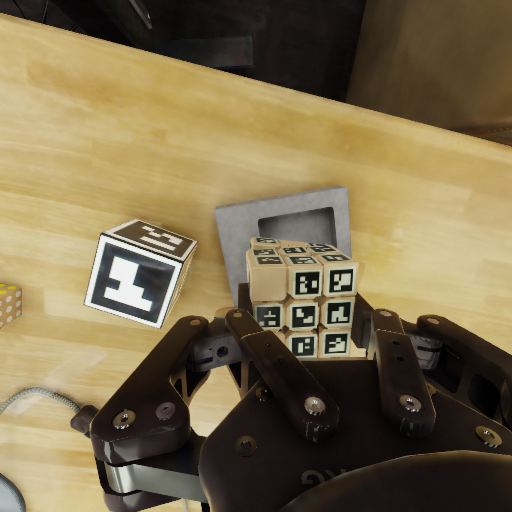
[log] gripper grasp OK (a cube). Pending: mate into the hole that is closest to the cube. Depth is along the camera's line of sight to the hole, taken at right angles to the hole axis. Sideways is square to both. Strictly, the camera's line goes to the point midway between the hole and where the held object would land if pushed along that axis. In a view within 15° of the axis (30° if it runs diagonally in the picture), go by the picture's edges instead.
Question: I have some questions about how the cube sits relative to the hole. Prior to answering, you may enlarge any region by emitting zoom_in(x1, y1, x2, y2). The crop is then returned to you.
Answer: zoom_in(180, 140, 380, 340)
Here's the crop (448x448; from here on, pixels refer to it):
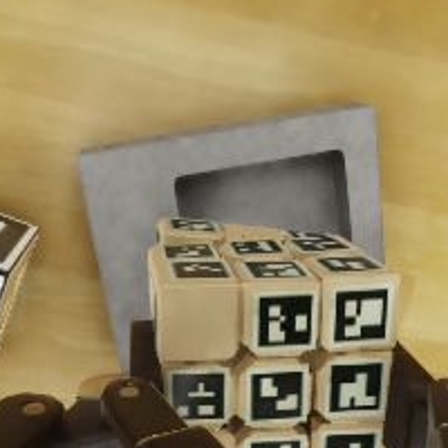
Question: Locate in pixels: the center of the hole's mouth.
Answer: [268, 244]
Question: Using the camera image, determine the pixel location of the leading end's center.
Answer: [236, 308]
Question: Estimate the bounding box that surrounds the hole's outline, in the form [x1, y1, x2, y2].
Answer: [172, 147, 357, 333]
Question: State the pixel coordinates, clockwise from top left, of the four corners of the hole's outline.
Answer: [172, 177], [345, 147], [357, 307], [198, 333]
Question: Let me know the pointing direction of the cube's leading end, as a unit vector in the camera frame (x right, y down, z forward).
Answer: [-0.04, -0.29, 0.96]
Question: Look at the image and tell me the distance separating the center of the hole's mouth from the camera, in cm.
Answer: 21.8 cm
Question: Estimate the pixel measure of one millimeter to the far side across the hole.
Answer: 2.6
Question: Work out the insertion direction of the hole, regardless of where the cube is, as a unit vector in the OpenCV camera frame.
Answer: [-0.04, -0.30, 0.95]
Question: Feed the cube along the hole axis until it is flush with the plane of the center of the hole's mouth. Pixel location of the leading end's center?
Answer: [226, 281]
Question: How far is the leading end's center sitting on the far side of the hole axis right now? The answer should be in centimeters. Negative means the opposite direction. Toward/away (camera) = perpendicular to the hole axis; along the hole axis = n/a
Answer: +0.5
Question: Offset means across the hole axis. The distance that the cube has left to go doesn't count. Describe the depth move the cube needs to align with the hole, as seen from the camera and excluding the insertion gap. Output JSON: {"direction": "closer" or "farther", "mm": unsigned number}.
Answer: {"direction": "closer", "mm": 5}
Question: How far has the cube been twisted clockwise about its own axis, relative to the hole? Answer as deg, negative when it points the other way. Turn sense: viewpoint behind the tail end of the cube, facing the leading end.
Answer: +15
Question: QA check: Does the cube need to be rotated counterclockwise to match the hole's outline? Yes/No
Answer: Yes
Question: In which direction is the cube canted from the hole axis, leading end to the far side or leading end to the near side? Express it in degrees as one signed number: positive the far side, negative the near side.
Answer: +1
